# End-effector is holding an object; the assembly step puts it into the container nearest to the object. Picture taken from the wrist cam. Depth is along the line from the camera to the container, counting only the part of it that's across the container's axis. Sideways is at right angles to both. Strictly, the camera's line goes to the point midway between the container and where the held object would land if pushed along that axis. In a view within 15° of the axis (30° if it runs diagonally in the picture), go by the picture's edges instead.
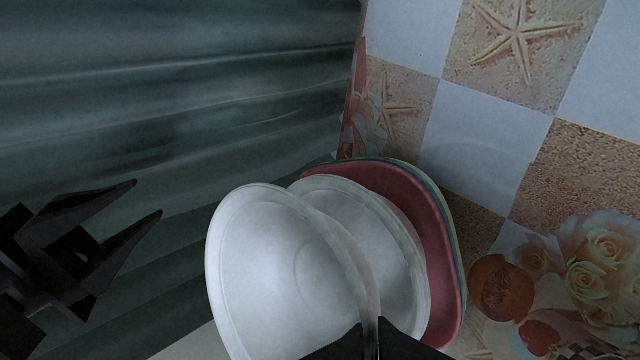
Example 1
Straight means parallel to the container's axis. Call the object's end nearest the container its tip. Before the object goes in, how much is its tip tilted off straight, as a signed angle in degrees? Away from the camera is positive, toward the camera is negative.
+5°
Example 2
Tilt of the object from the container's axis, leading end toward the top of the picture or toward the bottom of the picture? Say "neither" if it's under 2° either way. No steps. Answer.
down
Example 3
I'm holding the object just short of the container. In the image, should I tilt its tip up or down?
Up
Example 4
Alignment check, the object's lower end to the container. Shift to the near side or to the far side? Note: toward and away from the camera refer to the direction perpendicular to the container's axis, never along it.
far side
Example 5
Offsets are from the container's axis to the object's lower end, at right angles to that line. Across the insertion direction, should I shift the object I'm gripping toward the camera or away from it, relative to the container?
I should shift it away from the camera.
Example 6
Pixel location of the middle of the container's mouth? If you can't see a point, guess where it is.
[335, 271]
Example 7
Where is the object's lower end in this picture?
[325, 281]
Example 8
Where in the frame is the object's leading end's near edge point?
[365, 256]
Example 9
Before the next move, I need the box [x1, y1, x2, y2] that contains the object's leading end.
[284, 220, 377, 343]
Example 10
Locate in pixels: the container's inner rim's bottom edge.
[389, 353]
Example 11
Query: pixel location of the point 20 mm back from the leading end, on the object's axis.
[302, 293]
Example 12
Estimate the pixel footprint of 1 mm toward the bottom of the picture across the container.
1.5
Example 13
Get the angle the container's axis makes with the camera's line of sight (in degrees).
52
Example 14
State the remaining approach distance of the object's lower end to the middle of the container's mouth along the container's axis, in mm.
25 mm
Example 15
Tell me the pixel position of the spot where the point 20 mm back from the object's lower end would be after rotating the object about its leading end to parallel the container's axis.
[303, 297]
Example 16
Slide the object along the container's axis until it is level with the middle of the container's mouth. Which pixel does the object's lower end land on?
[351, 264]
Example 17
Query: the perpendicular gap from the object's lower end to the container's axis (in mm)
19
